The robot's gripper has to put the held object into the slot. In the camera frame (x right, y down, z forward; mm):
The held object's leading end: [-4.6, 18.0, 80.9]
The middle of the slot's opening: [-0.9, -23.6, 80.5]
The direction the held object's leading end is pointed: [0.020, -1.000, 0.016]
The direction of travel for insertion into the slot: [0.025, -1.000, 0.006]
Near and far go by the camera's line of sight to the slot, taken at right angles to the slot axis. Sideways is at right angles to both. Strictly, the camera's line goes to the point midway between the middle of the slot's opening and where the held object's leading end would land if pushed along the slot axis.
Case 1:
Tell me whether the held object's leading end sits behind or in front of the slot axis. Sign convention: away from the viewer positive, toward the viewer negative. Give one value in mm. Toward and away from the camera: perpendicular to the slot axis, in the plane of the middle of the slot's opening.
0.6
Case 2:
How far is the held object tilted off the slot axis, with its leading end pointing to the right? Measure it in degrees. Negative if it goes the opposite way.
0
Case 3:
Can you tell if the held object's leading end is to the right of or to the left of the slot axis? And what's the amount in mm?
left, 2.6 mm
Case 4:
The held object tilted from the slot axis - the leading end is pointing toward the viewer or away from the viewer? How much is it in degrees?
away, 1°
